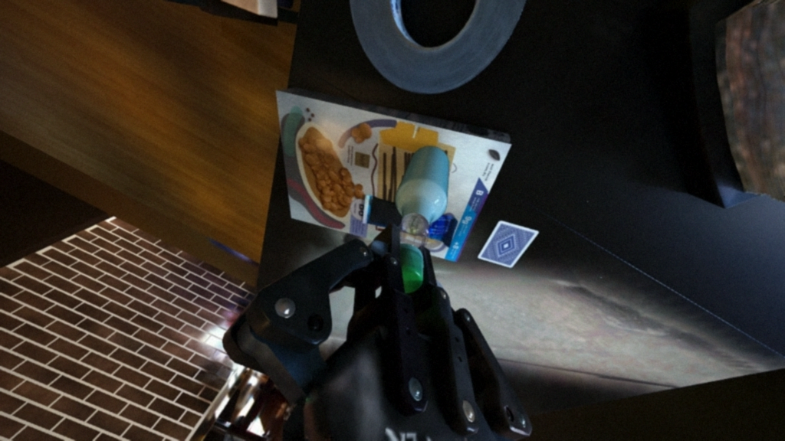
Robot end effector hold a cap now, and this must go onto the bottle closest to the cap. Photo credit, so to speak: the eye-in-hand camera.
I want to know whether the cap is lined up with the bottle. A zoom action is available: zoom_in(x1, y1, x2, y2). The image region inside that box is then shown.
zoom_in(350, 230, 450, 330)
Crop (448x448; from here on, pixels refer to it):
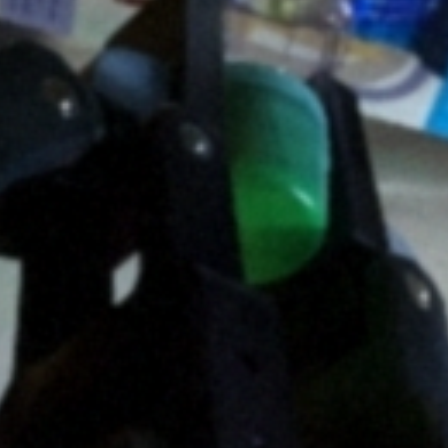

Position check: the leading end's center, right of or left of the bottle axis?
Left

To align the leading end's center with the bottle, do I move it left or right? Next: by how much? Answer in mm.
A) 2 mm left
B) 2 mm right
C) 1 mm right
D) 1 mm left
B

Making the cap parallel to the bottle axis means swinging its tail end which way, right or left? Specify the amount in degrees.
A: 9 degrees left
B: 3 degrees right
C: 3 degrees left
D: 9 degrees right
A
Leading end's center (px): [239, 123]
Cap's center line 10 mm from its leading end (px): [237, 173]
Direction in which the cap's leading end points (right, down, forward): [0.08, -0.59, 0.80]
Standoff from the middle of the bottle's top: 6 mm
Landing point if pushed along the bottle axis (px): [247, 95]
